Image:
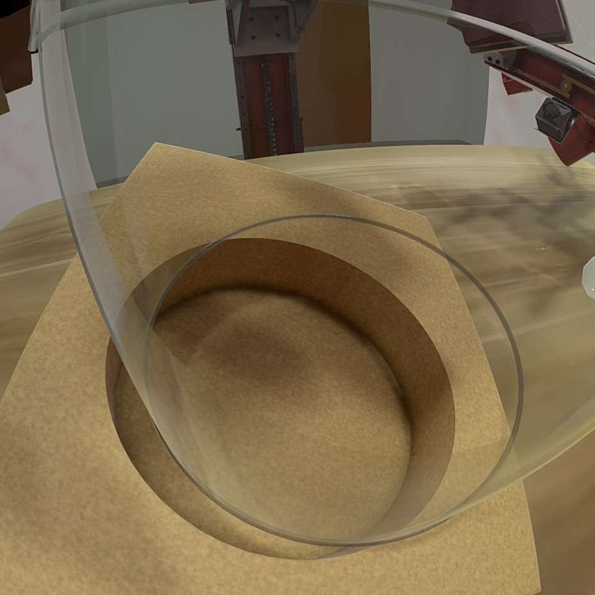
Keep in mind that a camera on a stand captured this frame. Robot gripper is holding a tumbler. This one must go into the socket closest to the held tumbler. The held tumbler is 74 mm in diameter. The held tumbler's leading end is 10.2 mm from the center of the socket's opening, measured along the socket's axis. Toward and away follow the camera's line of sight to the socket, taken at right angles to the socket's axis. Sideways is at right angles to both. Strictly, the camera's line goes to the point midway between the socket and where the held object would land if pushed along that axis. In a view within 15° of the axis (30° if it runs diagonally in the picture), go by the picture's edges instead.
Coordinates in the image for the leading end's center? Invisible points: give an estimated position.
(345, 335)

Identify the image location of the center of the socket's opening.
(302, 362)

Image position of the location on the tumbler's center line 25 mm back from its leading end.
(376, 224)

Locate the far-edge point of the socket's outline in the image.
(365, 272)

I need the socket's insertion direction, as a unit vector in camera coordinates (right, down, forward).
[-0.28, 0.67, 0.69]

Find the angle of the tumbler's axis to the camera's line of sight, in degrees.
38 degrees

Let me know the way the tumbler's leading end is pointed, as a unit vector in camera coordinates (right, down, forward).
[-0.03, 0.68, 0.73]

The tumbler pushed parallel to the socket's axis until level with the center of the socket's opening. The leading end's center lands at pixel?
(325, 364)

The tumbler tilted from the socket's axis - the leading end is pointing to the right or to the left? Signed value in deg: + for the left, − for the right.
-12

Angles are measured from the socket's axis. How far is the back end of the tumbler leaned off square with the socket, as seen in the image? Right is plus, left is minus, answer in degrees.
-12°

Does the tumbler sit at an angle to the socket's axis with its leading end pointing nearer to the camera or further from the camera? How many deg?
further, 9 degrees

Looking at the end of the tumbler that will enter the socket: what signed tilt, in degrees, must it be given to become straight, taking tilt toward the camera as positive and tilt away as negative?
9°

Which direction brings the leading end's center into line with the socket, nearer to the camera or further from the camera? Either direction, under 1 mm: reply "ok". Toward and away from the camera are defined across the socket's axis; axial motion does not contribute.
nearer
